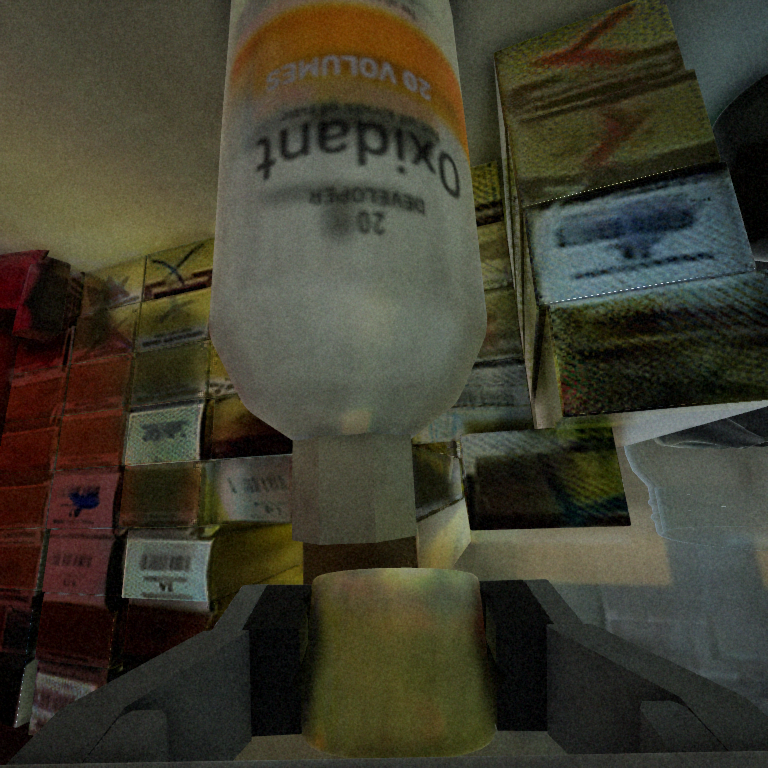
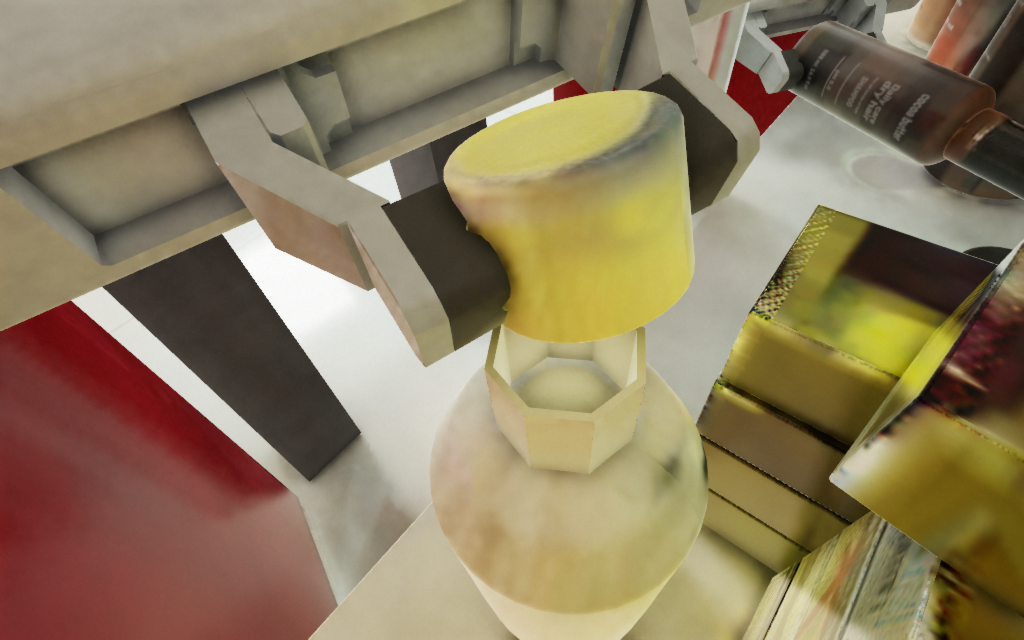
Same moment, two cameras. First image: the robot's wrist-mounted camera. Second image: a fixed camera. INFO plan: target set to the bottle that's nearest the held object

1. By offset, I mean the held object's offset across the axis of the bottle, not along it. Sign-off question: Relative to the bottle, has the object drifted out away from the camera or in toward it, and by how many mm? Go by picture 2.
Out away from the camera, 8.5 mm

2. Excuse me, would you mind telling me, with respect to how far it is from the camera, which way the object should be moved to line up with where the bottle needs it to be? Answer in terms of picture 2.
Nearer the camera

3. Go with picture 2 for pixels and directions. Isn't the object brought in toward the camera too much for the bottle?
No

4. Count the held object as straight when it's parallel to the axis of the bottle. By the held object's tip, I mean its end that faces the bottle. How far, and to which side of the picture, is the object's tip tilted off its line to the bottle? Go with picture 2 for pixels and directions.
12° to the right

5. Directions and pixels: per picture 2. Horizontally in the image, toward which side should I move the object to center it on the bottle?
The left.

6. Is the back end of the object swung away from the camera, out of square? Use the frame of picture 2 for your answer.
Yes

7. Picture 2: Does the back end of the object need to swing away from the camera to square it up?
No
